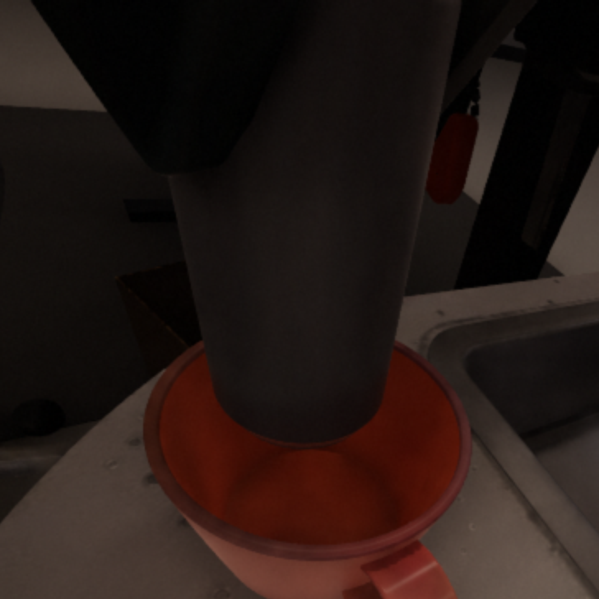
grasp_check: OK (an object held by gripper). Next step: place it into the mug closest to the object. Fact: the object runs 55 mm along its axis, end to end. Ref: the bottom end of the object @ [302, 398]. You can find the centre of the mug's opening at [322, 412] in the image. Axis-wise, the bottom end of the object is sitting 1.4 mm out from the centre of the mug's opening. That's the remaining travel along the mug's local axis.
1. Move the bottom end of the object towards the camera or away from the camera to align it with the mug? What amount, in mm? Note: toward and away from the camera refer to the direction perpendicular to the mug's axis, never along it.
1.5 mm towards
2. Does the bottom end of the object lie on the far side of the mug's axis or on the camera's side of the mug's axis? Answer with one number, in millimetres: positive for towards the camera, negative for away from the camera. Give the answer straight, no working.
-1.5
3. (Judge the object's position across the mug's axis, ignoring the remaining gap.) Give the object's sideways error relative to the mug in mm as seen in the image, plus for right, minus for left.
-3.7 mm
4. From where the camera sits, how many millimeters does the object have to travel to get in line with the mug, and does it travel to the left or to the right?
3.7 mm, to the right
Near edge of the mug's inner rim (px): [319, 544]
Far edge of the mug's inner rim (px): [325, 322]
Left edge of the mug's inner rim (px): [161, 399]
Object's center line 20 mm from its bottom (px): [302, 295]
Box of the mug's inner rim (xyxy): [157, 321, 461, 543]
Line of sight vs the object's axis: 47 deg
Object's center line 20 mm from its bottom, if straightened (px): [304, 297]
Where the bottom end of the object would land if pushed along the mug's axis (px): [302, 404]
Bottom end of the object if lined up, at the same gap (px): [323, 406]
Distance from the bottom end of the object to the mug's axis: 3.9 mm
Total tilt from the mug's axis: 2 deg
